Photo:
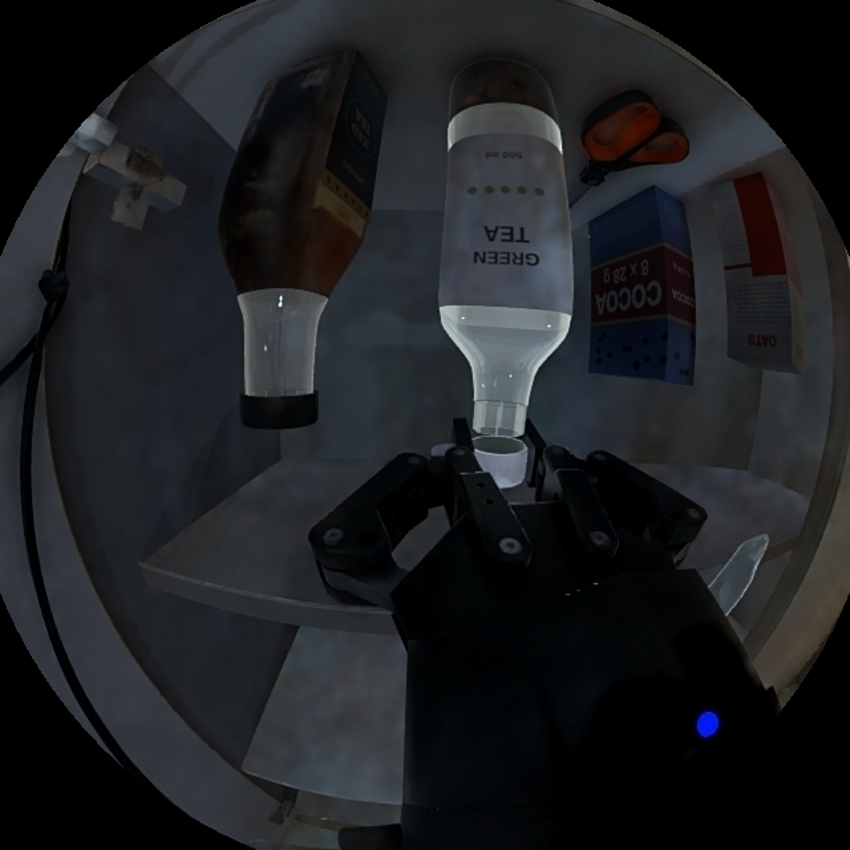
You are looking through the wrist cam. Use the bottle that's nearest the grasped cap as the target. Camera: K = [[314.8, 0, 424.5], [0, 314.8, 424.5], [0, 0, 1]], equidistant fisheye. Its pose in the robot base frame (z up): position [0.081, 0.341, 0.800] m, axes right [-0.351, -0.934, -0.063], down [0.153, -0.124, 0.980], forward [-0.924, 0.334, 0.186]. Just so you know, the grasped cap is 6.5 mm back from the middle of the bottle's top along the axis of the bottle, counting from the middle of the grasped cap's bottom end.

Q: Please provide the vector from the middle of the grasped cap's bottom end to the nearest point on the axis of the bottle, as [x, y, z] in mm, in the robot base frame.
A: [-0.1, 0.5, 0.0]

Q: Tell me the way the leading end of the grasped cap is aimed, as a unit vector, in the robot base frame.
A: [0.09, 0.04, -0.99]

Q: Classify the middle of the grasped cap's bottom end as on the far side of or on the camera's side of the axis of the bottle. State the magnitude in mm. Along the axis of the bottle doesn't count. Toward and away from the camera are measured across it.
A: Can't tell exactly from this view: somewhere between 13 mm to the camera's side and 2 mm to the far side. I'd look again from closer, or from another side.

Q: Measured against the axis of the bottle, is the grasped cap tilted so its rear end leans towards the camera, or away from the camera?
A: Away

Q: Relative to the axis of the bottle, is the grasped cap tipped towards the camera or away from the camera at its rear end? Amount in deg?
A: Away, 5.1 degrees

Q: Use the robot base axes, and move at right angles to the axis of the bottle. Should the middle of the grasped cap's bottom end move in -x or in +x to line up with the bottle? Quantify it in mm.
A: Hard to tell from this view: probably between 4 mm -x and 9 mm +x. A closer look or another angle would help.

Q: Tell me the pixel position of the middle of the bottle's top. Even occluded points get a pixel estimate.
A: (498, 431)

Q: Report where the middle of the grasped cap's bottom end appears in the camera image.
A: (497, 444)

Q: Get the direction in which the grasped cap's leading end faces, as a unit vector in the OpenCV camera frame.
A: [0.00, -0.97, -0.26]

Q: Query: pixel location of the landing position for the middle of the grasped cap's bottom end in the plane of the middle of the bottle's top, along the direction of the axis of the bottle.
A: (499, 431)

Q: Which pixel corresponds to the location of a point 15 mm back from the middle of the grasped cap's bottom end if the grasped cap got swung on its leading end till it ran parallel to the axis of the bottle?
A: (494, 473)
